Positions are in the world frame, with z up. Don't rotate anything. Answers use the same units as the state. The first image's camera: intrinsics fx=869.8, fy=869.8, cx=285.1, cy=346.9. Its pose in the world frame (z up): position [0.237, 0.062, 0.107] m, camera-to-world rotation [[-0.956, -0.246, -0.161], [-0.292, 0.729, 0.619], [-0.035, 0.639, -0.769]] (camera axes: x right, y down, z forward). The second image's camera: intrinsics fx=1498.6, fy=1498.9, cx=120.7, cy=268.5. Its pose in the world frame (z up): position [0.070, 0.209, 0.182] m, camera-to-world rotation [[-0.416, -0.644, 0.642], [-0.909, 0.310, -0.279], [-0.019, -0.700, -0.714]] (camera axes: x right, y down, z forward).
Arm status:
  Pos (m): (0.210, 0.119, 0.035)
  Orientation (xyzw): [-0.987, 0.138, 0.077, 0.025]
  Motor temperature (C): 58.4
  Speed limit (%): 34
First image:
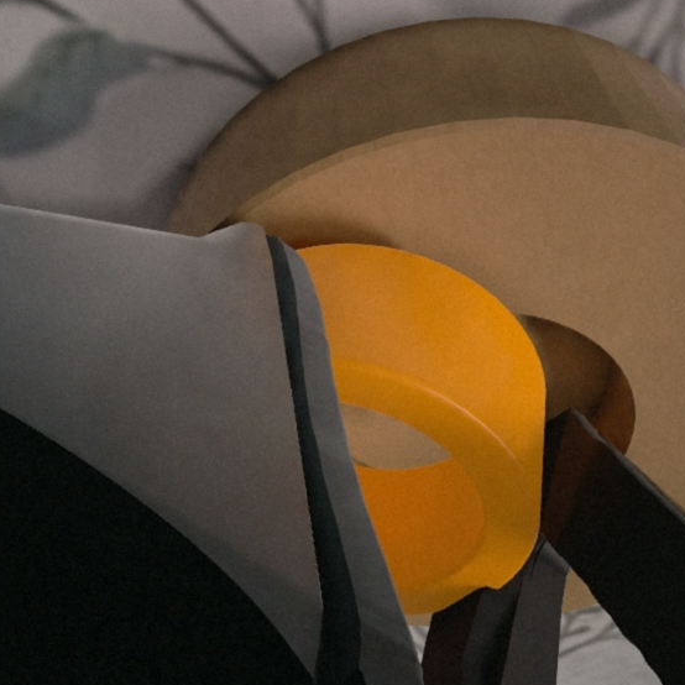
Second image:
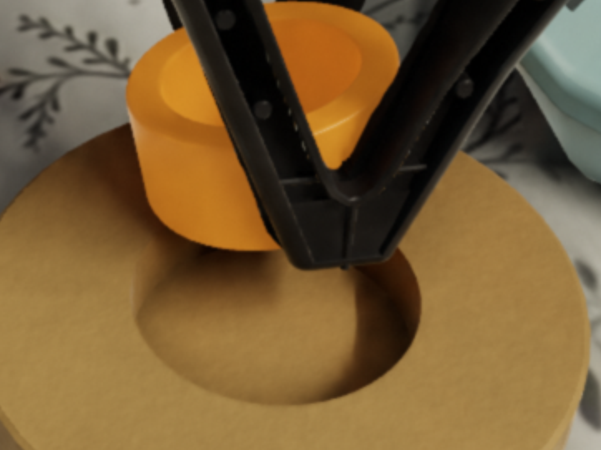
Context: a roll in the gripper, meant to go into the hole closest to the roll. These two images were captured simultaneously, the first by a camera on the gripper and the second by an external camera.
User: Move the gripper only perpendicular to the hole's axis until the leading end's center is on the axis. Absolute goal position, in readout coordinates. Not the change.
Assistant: (0.193, 0.128, 0.035)
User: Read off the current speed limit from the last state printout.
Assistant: 34%
